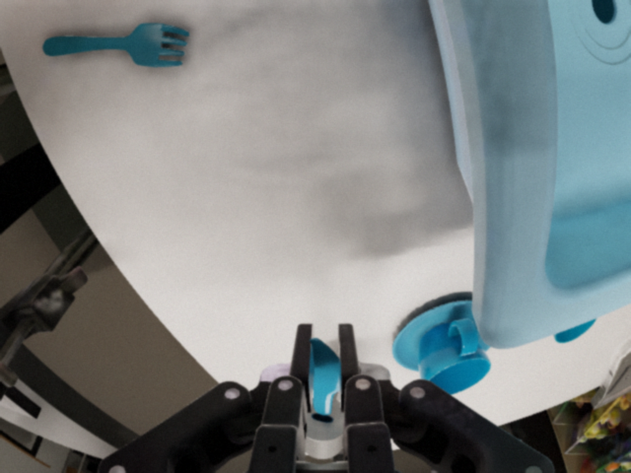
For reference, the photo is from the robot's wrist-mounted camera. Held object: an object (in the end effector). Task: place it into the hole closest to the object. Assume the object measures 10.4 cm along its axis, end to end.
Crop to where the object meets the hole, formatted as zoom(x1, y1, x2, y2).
zoom(270, 350, 370, 450)
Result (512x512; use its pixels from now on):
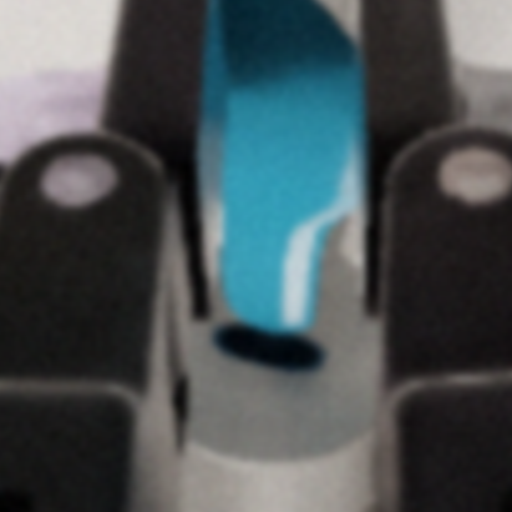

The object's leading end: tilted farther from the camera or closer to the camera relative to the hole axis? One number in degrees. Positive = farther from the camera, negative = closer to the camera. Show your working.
Leading end at (270, 324)
50 mm back along its center line: (275, 196)
If it were straight, that would be at (269, 146)
The difference has a component of 48.7 px closer to the camera
At about 7.73 px/mm, that's 48.7 / 7.73 = 6.3 mm
Its tail end leans asin(6.3 / 50) = 7° that way, so its leading end points farther from the camera
So: 7

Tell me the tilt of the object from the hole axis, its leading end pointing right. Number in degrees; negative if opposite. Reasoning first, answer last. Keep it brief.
Leading end at (270, 324)
50 mm back along its center line: (275, 196)
If it were straight, that would be at (269, 146)
The difference has a component of 5.5 px right
At about 9.27 px/mm, that's 5.5 / 9.27 = 0.6 mm
Its tail end leans asin(0.6 / 50) = 1° that way, so its leading end points left
So: -1

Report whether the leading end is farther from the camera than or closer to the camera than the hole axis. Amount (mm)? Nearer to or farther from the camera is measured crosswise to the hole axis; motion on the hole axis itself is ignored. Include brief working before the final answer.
Leading end at (270, 324), hole at (268, 347)
Gap along the axis ≈ 3.7 mm
Pushed straight in, it lands at (270, 335)
Its miss has a component of 11.8 px farther from the camera
Scale that way ≈ 6.43 px/mm
Offset = 11.8 / 6.43 = 1.8 mm
So: Farther, 1.8 mm

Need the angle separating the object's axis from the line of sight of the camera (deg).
17 degrees

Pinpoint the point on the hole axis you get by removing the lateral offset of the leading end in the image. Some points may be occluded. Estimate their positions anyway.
(268, 336)
